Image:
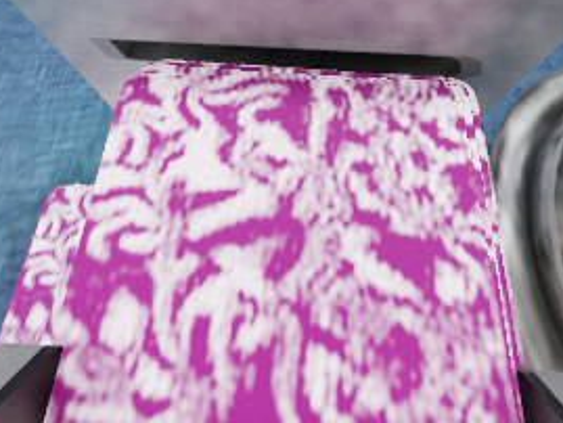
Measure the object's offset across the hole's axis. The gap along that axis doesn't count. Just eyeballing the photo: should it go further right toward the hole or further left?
It should go further left.
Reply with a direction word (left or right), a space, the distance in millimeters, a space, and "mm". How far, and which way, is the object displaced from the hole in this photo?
right 3 mm
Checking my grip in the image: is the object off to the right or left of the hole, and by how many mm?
Right, 3 mm
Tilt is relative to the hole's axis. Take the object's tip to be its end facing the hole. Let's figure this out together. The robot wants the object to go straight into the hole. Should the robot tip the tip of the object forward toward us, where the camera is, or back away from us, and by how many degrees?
Back away from us, 1.8 degrees.
